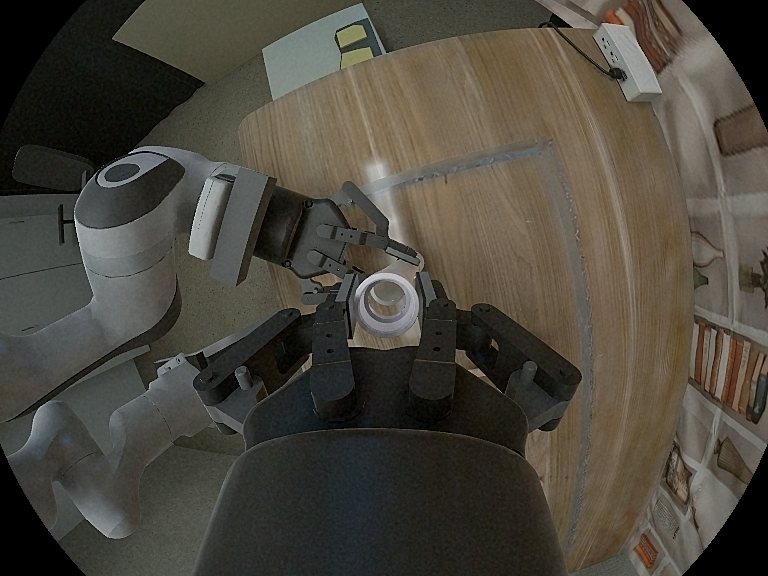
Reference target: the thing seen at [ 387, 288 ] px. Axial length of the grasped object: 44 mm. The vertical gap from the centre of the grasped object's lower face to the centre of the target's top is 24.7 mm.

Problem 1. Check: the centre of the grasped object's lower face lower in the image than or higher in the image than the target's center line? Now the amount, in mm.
Lower, 0.2 mm
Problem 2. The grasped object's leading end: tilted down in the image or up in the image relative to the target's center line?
Down
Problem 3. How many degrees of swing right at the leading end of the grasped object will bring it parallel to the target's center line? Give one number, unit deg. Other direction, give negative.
+9
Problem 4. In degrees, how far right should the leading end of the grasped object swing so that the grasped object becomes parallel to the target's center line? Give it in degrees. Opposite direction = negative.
+9
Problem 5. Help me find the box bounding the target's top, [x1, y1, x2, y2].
[369, 270, 404, 305]
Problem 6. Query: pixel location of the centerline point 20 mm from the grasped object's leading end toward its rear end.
[387, 299]
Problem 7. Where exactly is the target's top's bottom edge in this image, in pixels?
[387, 305]
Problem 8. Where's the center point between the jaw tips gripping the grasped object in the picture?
[386, 292]
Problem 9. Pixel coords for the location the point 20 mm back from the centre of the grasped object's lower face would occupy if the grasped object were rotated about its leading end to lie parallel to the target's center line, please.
[382, 302]
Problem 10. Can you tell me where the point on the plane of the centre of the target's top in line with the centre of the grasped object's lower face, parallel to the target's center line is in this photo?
[393, 288]
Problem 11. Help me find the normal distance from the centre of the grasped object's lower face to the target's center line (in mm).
5.1 mm
